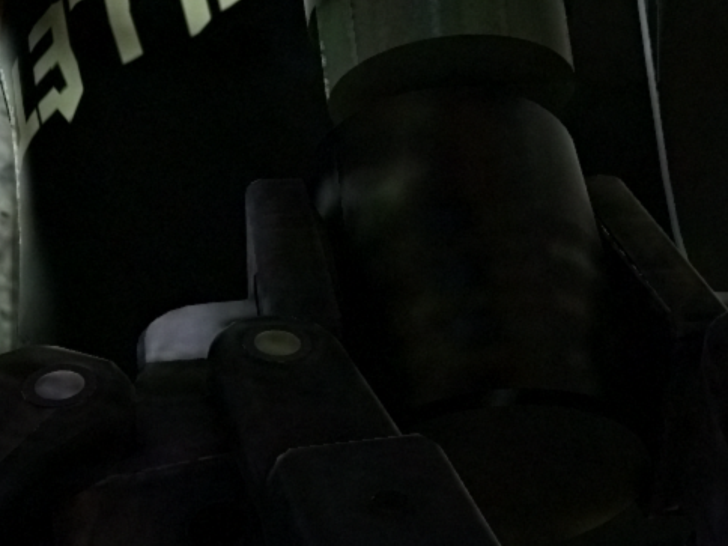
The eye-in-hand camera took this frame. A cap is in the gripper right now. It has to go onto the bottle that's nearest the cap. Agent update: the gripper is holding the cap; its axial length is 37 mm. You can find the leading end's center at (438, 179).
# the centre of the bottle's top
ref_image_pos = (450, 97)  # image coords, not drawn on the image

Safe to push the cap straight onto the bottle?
No. Tilt the cap's tail end 2.8 degrees left and 13.8 degrees away from the camera, pivoting on its leading end. Move the cap 2.5 mm right and 5.5 mm towards the camera. Then push it straight on.
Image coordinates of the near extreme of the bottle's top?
(443, 35)
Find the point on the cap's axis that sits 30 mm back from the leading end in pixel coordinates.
(482, 415)
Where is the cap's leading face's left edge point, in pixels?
(303, 199)
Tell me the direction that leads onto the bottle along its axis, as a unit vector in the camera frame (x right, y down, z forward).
[-0.02, -0.86, 0.51]
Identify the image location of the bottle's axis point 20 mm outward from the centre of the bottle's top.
(473, 265)
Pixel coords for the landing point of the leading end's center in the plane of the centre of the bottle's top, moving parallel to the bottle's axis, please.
(430, 122)
